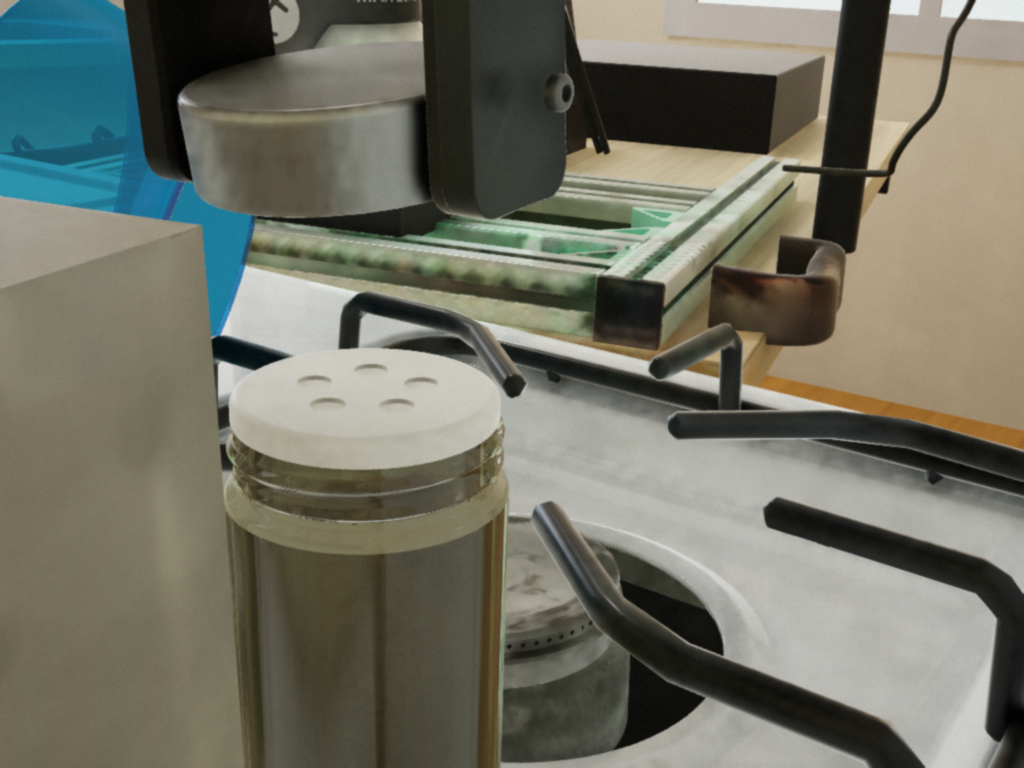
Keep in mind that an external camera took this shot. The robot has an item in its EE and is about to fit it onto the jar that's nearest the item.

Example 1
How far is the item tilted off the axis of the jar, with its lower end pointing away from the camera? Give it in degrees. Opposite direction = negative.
+5
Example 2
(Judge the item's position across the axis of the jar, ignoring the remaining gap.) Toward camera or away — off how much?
2.3 mm away from the camera.
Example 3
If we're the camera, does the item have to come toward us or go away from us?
toward us
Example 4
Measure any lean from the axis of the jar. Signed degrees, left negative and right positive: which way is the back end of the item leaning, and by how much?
-7°
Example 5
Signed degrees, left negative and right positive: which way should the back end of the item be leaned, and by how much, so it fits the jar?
+7°
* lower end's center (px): (358, 167)
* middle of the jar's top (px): (366, 387)
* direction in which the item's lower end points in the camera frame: [0.08, 0.90, 0.44]
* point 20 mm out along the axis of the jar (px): (364, 254)
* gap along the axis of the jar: 31.8 mm
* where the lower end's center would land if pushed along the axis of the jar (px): (360, 382)
